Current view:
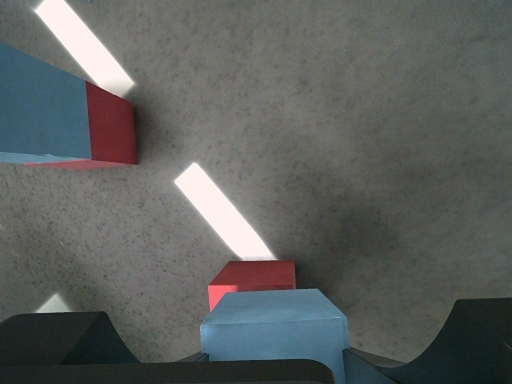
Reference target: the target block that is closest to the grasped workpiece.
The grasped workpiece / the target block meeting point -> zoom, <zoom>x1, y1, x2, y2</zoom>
<zoom>180, 164, 400, 384</zoom>
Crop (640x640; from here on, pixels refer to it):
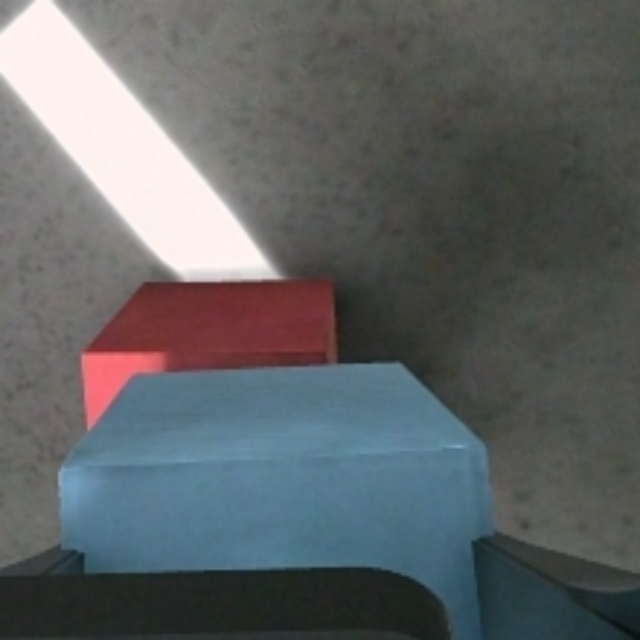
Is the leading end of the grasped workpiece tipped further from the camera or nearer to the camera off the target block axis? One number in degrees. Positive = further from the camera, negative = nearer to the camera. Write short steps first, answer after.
If it were straight, the grasped workpiece would be seen about 32° from end-on
It's seen about 20° from end-on
Its back end leans 32 - 20 = 12° nearer to the camera, so its leading end points further from the camera
Answer: +12
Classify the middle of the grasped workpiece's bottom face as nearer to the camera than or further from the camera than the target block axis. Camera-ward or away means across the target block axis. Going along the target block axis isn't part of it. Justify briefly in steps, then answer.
Leading end at (271, 510), target block at (209, 476)
Gap along the axis ≈ 13.4 mm
Pushed straight on, it lands at (275, 477)
Its miss has a component of 17.3 px nearer to the camera
Scale that way ≈ 4.03 px/mm
Offset = 17.3 / 4.03 = 4.3 mm
Answer: Nearer
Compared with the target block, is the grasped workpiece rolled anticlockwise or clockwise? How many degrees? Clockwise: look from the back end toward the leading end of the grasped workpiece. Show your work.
Across its leading end, its midline runs from (130, 516) to (412, 504)
Matched to the target block, that would run from (130, 515) to (412, 504)
So it's rolled about 0°
Answer: 0°
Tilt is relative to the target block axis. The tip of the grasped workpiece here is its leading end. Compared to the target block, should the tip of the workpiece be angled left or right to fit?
Right.
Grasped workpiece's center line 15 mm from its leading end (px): (273, 539)
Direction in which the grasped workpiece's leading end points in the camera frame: [0.03, 0.16, 0.99]
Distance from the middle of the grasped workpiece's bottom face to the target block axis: 16.0 mm
